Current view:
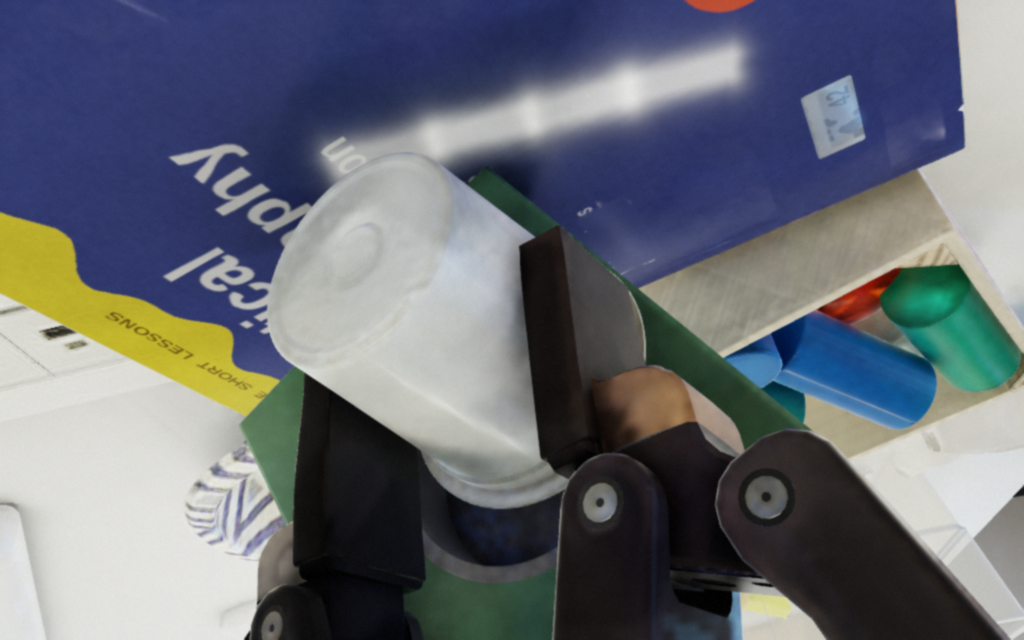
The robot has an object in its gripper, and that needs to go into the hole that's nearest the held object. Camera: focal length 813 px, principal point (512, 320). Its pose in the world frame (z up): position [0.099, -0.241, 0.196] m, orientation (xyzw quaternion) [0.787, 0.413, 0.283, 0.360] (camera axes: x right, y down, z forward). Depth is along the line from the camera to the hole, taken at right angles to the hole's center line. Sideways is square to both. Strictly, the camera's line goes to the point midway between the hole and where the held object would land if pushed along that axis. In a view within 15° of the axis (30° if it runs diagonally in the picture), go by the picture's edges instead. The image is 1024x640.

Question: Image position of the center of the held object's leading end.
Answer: (522, 375)
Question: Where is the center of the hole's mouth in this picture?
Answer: (508, 435)
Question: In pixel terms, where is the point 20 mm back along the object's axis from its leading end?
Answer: (457, 327)
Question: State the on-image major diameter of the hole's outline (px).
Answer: 258
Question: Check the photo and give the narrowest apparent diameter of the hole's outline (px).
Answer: 207
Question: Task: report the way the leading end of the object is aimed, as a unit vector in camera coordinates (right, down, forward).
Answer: [0.56, 0.45, 0.70]
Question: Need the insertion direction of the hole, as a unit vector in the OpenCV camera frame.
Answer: [0.50, 0.45, 0.74]
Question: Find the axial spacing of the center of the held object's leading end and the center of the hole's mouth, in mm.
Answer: 13.4
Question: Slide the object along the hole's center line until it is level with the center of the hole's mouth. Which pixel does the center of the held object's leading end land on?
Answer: (555, 401)
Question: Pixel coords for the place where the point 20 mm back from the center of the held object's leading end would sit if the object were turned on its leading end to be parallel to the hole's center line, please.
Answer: (464, 327)
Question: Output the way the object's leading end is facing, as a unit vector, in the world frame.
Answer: [1.00, 0.06, 0.03]
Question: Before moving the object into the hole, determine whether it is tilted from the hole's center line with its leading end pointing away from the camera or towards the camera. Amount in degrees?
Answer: 4° towards
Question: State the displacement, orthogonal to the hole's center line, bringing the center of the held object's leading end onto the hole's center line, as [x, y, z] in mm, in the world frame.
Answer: [0.0, -11.4, 2.9]
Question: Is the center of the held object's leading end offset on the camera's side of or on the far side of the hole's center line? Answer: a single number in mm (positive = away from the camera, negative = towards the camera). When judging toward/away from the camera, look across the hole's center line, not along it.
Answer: -4.5
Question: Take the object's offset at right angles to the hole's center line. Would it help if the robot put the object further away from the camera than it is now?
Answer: Yes
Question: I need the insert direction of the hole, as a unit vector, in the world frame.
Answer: [1.00, 0.00, 0.00]
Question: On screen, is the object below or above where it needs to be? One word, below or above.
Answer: above
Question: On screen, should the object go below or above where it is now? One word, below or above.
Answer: below
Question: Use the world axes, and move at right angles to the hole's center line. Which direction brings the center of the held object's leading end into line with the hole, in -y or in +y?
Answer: -y
